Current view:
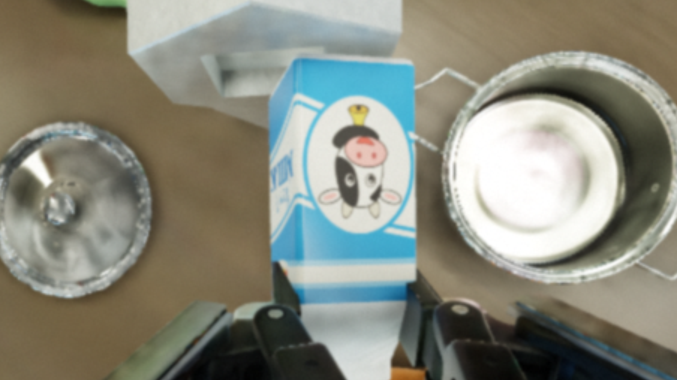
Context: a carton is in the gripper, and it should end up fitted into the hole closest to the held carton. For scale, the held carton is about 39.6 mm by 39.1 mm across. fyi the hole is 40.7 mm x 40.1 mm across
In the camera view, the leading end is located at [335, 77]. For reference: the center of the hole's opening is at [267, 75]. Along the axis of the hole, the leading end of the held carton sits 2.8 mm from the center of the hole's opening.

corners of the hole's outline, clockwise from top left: [197, 55], [327, 46], [323, 91], [221, 97]
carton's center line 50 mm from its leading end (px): [336, 222]
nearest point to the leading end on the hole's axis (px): [267, 83]
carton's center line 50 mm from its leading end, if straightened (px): [337, 222]
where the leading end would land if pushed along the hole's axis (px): [335, 69]

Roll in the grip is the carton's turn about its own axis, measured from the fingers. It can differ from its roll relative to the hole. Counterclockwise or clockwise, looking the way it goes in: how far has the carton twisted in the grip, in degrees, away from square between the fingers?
clockwise, 11 degrees

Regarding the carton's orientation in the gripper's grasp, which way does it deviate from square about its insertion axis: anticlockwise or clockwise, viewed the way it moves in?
Clockwise

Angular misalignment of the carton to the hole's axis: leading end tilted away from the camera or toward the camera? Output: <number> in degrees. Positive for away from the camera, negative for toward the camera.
1

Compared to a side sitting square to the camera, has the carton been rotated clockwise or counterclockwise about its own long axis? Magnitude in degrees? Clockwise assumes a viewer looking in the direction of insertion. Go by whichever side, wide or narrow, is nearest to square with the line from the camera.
clockwise, 20°

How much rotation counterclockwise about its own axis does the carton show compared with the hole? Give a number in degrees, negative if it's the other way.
-17

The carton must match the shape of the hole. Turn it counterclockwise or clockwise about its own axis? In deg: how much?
counterclockwise, 17°
